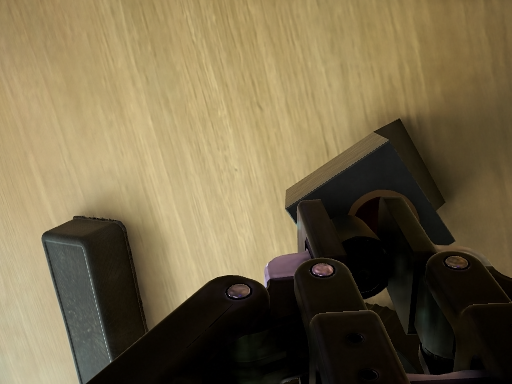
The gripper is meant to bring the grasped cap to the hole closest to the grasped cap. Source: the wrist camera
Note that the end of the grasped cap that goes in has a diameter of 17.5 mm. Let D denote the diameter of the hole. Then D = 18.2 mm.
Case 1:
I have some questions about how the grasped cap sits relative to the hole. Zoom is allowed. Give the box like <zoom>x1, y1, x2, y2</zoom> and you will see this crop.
<zoom>210, 100, 470, 360</zoom>
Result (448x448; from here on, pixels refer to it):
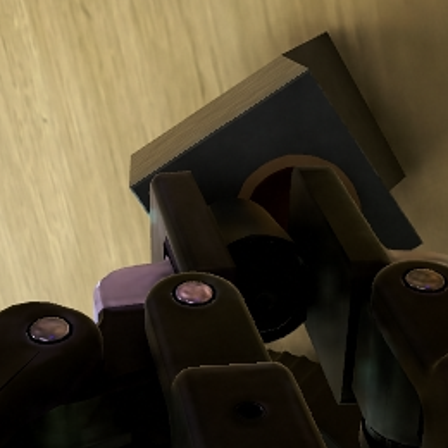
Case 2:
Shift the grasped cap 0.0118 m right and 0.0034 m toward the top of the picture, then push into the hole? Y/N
No. Swing the grasped cap's back end 6° left and 7° toward the top of the picture, pivoting on its leading end. Then make that move, and slide it straight in.
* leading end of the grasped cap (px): (231, 238)
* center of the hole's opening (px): (297, 216)
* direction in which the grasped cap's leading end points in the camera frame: [-0.04, -0.28, 0.96]
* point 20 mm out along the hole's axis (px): (316, 244)
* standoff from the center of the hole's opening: 0.0035 m
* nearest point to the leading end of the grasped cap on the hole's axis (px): (300, 220)
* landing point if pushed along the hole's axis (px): (230, 234)
